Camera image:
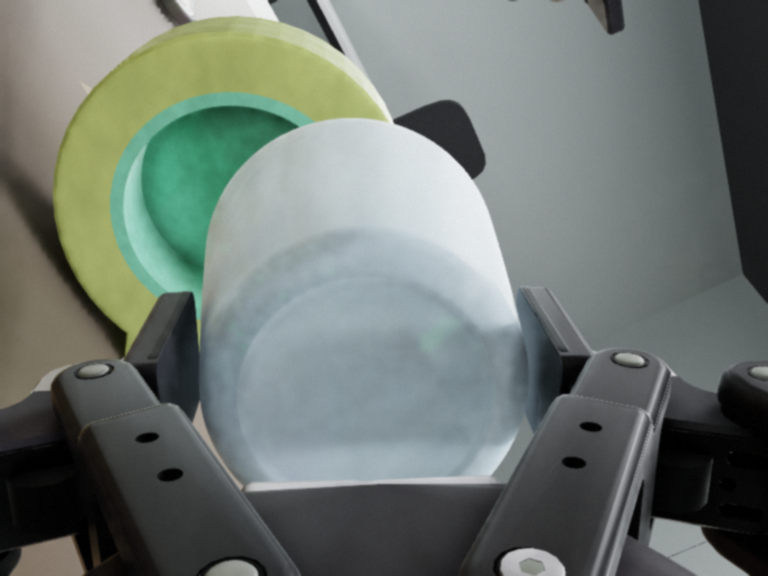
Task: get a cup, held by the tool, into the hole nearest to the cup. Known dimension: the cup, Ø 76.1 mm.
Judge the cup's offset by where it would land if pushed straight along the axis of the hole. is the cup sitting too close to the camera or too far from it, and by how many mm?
too close to the camera, 21.3 mm
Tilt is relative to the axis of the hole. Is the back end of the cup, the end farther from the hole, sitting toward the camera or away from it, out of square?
Toward the camera
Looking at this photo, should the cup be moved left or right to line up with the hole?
It should be moved left.
